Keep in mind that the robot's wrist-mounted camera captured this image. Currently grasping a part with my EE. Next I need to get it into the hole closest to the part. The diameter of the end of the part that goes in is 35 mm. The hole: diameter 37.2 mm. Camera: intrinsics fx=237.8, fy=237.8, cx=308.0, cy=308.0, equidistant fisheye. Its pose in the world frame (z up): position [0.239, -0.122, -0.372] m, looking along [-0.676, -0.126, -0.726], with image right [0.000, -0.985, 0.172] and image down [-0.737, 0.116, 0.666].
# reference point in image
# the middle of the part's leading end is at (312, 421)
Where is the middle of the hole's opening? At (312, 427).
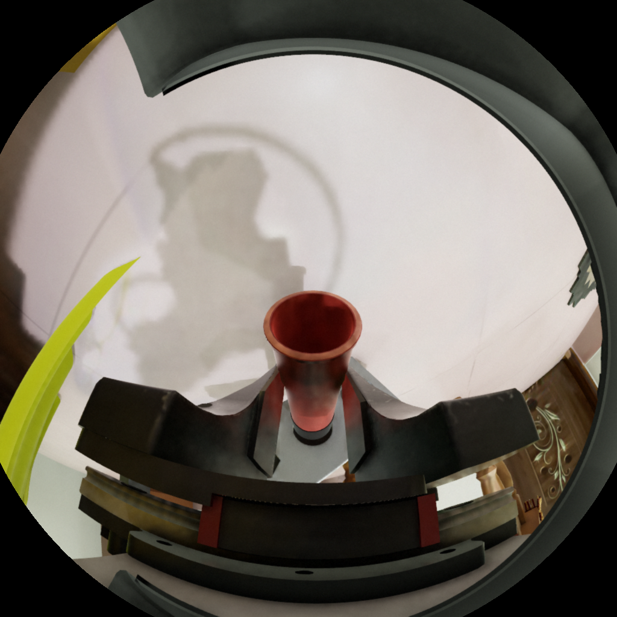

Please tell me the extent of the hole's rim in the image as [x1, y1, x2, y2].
[292, 409, 332, 445]
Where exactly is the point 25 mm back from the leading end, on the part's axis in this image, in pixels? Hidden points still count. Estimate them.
(312, 411)
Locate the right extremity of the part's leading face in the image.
(331, 422)
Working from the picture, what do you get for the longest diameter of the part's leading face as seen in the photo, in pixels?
39
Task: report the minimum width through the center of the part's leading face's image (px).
35
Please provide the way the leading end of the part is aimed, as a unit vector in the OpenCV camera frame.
[0.01, 0.75, 0.66]
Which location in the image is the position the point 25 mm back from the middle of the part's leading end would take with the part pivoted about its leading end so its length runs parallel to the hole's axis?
(312, 411)
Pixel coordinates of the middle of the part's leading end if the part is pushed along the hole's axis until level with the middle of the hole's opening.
(312, 425)
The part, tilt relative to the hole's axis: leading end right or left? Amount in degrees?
0.6 degrees right
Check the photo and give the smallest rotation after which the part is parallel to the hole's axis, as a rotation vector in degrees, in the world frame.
[0, -1, 0]
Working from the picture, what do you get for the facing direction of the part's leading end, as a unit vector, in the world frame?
[-1.00, -0.01, 0.02]
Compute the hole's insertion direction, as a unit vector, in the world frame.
[-1.00, 0.00, 0.00]
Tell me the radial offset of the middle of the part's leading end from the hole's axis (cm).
0.2
